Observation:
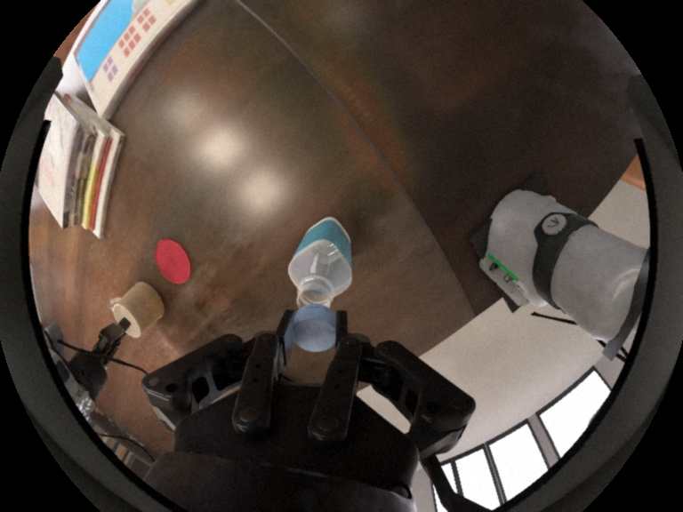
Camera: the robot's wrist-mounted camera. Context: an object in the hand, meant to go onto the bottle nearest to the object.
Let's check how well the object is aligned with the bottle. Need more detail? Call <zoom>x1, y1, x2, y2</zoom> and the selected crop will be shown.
<zoom>280, 250, 380, 350</zoom>
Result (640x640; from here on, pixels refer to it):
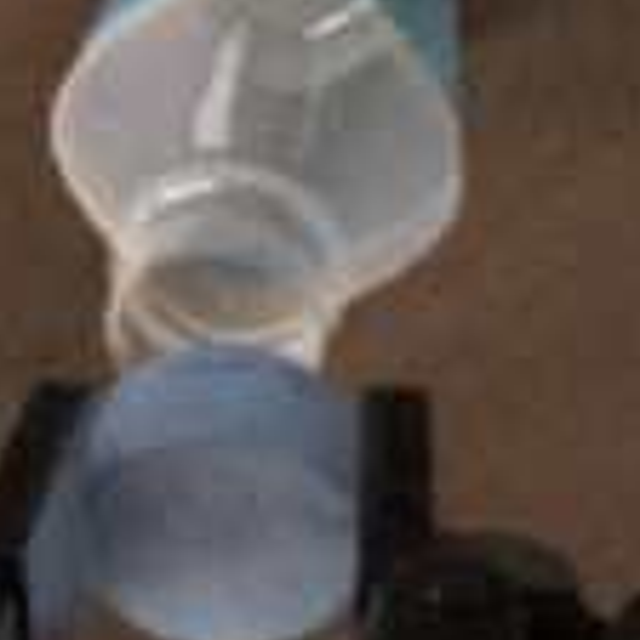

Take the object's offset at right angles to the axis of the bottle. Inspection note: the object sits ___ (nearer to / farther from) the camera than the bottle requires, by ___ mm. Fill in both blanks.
Nearer to, 1.4 mm

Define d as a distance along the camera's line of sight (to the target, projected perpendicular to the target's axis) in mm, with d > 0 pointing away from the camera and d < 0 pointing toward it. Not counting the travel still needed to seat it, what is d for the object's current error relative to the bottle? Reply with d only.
-1.4

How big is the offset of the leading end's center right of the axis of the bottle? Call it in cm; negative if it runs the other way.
0.46

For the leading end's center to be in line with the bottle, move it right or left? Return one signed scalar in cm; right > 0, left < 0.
-0.46
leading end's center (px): (230, 459)
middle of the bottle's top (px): (213, 340)
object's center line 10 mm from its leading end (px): (222, 515)
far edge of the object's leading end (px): (208, 563)
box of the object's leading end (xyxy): [89, 341, 371, 566]
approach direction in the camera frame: [0.02, -0.39, 0.92]
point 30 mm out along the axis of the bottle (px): (179, 494)
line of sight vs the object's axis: 37 deg
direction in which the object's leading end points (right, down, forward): [-0.01, -0.35, 0.93]
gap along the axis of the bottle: 2.40 cm
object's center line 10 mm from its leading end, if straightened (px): (219, 518)
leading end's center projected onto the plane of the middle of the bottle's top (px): (252, 338)
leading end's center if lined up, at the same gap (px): (186, 460)
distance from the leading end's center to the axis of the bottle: 0.48 cm
